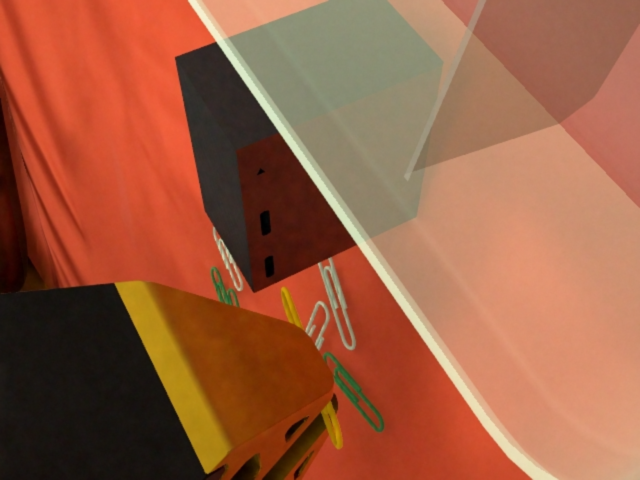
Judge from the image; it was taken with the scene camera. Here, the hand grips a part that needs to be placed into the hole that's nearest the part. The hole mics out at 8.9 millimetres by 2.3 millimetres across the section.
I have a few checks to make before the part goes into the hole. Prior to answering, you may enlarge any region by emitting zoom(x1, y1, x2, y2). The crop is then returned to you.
zoom(150, 160, 350, 360)
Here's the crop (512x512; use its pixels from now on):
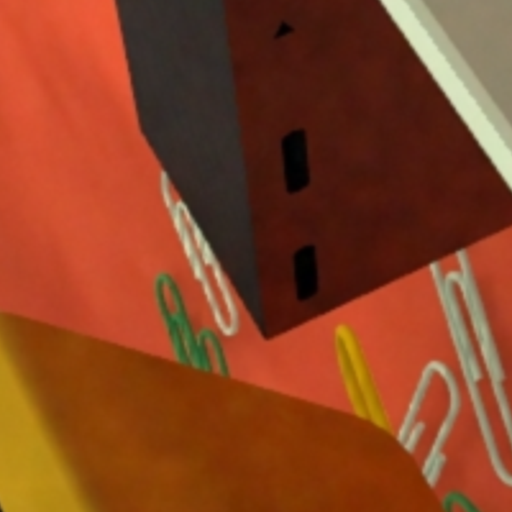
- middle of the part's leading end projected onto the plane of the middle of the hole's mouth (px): (248, 183)
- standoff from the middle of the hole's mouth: 1.65 cm
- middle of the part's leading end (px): (339, 330)
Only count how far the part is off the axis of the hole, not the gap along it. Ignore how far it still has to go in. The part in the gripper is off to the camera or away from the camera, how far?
To the camera, 1.1 mm.
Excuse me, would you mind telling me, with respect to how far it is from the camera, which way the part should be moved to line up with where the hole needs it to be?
Farther from the camera
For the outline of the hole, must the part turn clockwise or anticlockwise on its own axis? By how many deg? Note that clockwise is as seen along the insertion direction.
1° anticlockwise
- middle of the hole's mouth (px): (295, 161)
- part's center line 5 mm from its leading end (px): (359, 382)
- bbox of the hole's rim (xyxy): [281, 128, 309, 194]
